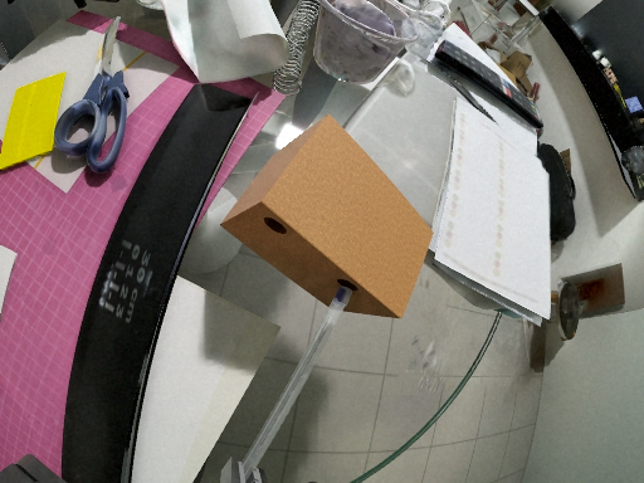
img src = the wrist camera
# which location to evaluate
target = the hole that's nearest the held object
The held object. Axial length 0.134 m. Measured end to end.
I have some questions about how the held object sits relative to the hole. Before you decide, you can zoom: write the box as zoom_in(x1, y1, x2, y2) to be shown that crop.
zoom_in(290, 240, 420, 370)
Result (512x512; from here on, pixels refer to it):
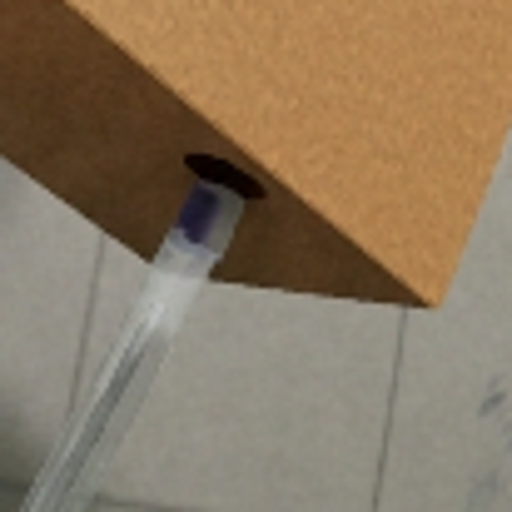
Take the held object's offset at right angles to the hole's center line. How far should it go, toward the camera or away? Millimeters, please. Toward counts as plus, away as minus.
+6.6 mm
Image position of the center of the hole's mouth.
[225, 177]
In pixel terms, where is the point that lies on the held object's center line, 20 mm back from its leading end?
[155, 318]
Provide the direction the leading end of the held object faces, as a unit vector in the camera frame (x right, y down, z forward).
[0.45, -0.79, 0.42]
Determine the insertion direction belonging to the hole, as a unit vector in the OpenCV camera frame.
[0.45, -0.80, 0.40]
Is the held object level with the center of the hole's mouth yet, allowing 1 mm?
yes
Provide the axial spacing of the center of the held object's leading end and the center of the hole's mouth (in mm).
0.0
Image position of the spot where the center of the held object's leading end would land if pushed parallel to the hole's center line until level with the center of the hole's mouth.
[219, 191]
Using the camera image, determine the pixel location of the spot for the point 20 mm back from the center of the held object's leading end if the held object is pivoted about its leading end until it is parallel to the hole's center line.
[155, 319]
